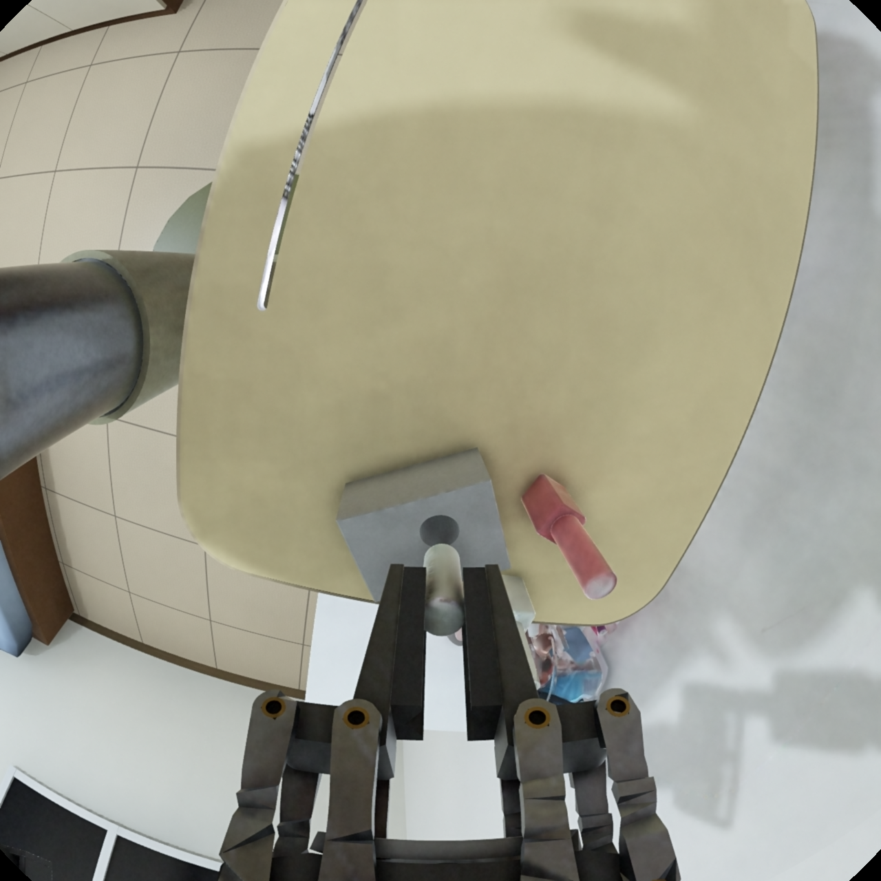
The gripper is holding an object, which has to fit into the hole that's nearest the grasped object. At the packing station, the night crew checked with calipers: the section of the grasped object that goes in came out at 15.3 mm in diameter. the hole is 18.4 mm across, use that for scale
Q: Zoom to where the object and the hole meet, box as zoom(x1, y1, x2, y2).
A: zoom(320, 440, 560, 680)
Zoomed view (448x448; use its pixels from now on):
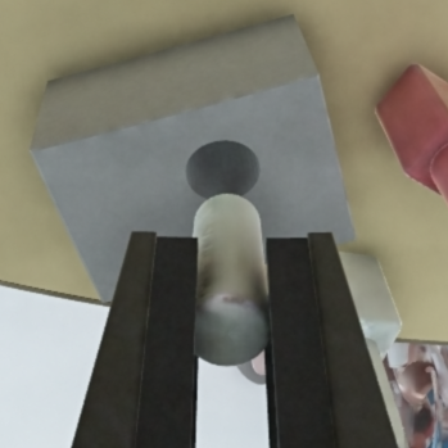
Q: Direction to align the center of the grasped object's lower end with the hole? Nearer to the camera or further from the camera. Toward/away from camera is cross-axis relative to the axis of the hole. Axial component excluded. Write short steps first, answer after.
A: Leading end at [227, 221], hole at [222, 171]
Gap along the axis ≈ 19.4 mm
Pushed straight in, it lands at [220, 173]
Its miss has a component of 2.2 px further from the camera
Scale that way ≈ 3.31 px/mm
Offset = 2.2 / 3.31 = 0.7 mm
Answer: nearer
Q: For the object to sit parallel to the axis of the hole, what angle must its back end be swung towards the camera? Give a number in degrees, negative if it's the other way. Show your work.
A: If it were straight, the object would be seen about 38° from end-on
It's seen about 24° from end-on
Its back end leans 38 - 24 = 14° nearer to the camera, so its leading end points further from the camera
Answer: -14
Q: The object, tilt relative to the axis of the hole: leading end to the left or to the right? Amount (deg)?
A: right, 2°
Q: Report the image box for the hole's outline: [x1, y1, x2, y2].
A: [185, 140, 259, 201]
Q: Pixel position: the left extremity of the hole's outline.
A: [185, 176]
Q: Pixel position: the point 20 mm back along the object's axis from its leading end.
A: [229, 261]
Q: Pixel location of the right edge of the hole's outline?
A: [260, 166]
